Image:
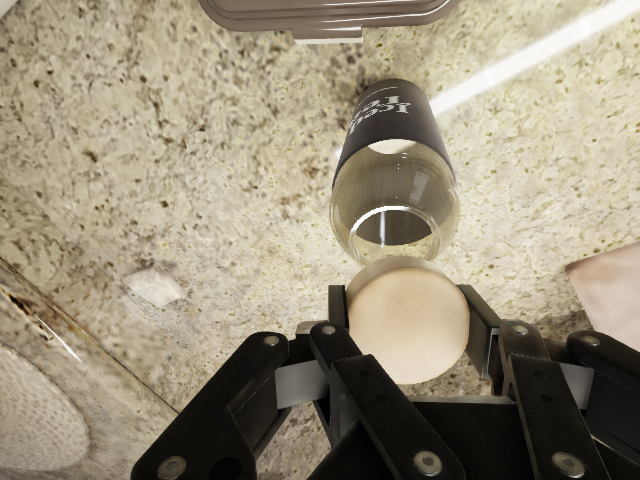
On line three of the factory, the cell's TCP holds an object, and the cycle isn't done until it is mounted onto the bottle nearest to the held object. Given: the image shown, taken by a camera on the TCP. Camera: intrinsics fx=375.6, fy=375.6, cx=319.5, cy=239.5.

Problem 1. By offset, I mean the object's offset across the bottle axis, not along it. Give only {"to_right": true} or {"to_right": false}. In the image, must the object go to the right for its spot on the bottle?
{"to_right": false}
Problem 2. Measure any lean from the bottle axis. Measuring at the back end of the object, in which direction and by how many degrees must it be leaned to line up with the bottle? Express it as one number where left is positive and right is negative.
+10°
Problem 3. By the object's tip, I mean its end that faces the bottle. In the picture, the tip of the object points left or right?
left
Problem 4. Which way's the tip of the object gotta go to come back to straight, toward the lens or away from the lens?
Toward
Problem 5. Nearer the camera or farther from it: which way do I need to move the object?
Nearer the camera.
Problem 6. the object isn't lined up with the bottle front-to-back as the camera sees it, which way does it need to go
forward, toward the camera
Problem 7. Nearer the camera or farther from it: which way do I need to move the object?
Nearer the camera.
